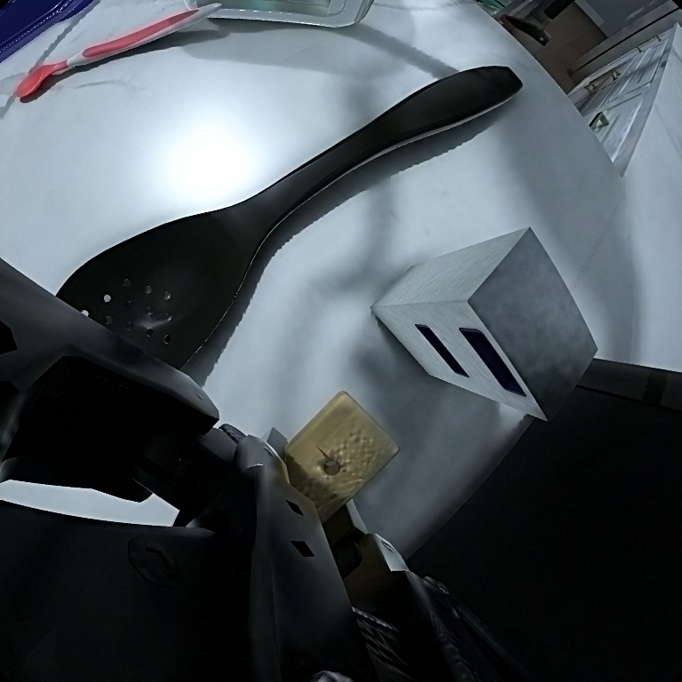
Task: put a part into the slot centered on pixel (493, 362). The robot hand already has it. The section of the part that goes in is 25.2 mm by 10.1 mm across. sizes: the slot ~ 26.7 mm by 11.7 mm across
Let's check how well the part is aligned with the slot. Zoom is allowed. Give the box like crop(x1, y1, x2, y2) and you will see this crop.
crop(260, 160, 630, 530)
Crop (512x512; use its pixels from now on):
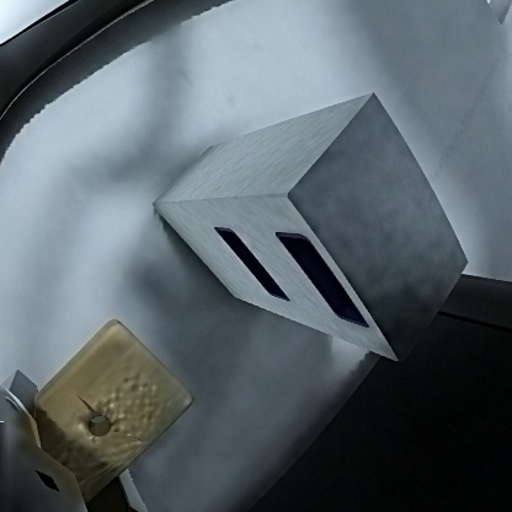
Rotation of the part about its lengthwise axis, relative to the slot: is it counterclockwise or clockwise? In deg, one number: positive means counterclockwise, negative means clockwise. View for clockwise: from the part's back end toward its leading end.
9
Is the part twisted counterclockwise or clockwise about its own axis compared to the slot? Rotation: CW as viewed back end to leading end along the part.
Counterclockwise
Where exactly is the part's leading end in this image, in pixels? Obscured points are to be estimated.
(156, 356)
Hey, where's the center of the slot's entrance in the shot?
(323, 280)
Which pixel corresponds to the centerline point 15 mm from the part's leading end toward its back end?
(107, 403)
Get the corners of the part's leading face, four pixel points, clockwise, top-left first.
(114, 314), (187, 386), (199, 398), (118, 319)
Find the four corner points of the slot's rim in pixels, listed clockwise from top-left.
(277, 236), (307, 238), (367, 324), (336, 314)
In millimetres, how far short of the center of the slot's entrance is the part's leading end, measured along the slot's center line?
37.5 mm
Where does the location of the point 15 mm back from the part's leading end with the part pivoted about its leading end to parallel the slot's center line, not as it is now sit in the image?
(107, 403)
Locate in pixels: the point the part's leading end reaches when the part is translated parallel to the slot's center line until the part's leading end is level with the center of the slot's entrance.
(269, 236)
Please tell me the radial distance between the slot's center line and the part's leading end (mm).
16.2
